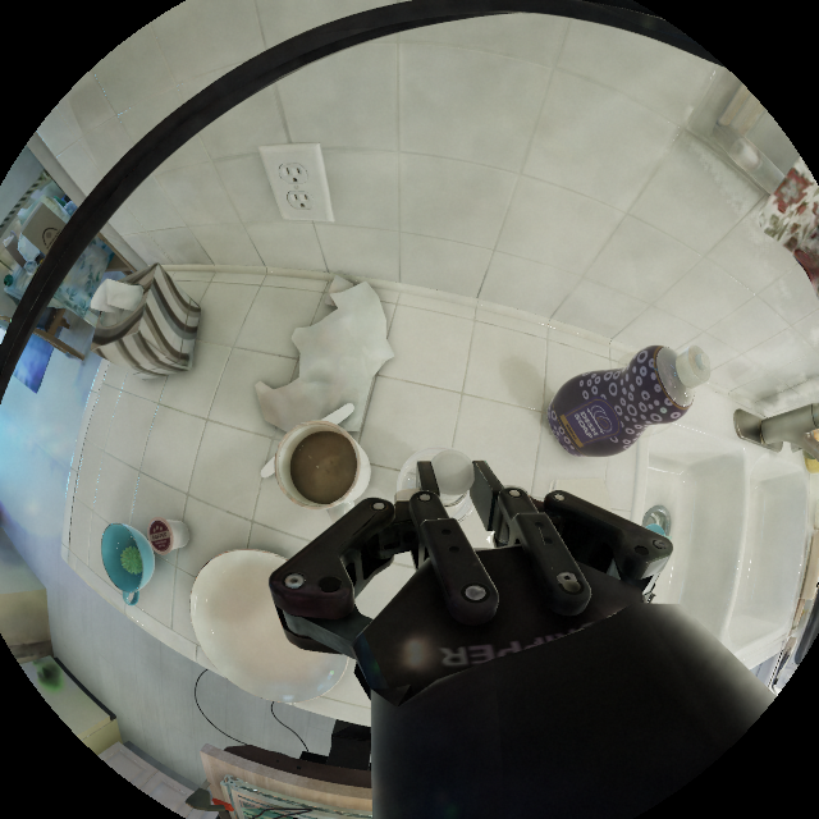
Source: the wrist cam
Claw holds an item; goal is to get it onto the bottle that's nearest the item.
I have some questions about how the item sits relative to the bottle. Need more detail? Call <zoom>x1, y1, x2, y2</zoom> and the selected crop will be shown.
<zoom>400, 400, 530, 530</zoom>
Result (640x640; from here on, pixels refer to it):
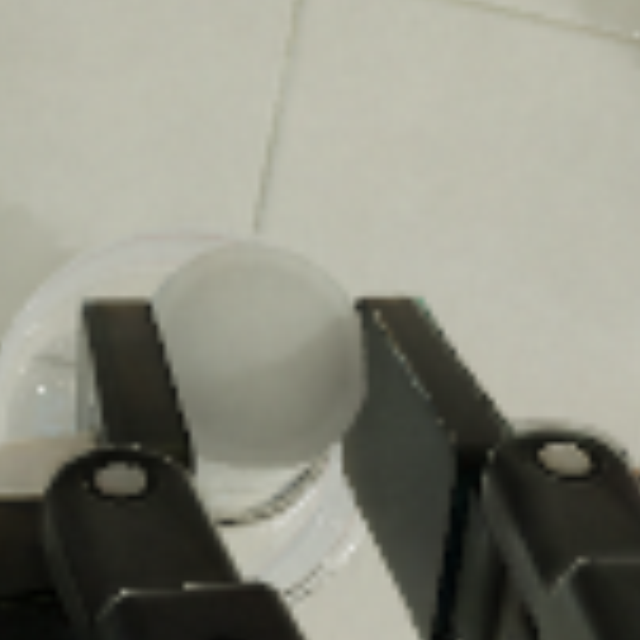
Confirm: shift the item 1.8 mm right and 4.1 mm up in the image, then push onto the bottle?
Not yet. That move goes the wrong way. Swing the item's tail end 3.6° left and 9.5° down in the image, pivoting on its leading end. Shift the item 1.8 mm right and 4.1 mm down in the image. Then push it straight on.
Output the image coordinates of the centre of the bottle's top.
(234, 419)
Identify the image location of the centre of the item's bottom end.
(233, 380)
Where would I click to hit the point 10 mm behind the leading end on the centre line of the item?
(251, 360)
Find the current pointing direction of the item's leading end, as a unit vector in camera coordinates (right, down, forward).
[-0.08, 0.41, 0.91]
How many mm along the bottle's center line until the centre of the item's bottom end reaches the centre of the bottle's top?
Unclear from nearly end-on: roughly 2 to 22 mm. A side view would settle it.
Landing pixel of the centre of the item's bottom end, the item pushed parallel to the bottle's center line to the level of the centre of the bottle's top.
(219, 385)
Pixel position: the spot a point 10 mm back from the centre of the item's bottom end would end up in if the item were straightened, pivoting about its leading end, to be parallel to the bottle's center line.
(246, 376)
